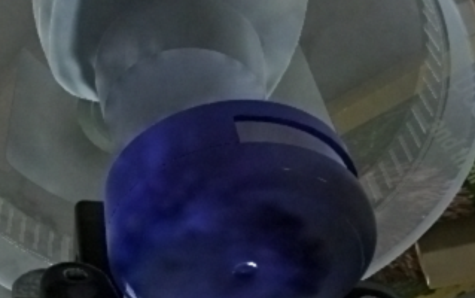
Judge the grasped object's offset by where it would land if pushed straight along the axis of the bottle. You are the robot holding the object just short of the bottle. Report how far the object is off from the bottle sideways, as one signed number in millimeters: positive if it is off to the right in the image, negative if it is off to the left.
+5.0 mm
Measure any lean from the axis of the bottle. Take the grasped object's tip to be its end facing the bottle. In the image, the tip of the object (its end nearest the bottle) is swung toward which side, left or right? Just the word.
left
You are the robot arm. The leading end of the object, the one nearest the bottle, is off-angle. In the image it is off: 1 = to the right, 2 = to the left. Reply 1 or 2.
2
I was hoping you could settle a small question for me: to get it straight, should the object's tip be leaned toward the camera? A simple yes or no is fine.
No
